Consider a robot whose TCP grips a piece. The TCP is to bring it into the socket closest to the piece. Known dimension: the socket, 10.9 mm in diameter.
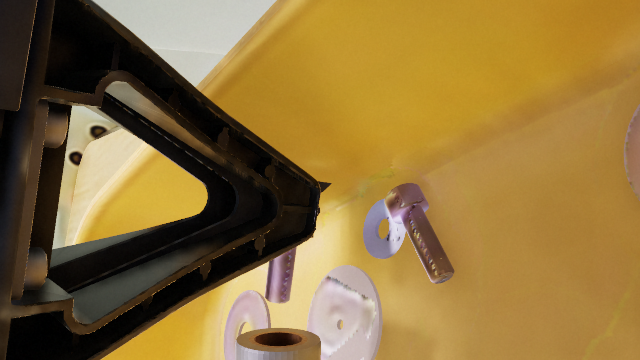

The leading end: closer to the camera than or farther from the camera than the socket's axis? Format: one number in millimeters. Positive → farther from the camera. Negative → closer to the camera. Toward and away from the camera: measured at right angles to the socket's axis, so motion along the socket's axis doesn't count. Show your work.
Leading end at (276, 300), socket at (278, 339)
Gap along the axis ≈ 7.2 mm
Pushed straight in, it lands at (276, 330)
Its miss has a component of 8.6 px farther from the camera
Scale that way ≈ 1.2 px/mm
Offset = 8.6 / 1.2 = 7.2 mm
=> 7.2

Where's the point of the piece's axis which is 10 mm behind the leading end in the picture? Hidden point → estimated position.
(282, 259)

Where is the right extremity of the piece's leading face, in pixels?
(289, 302)

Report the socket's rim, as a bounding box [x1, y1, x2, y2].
[254, 332, 302, 346]

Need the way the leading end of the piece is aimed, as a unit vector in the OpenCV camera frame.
[-0.13, 0.99, 0.06]
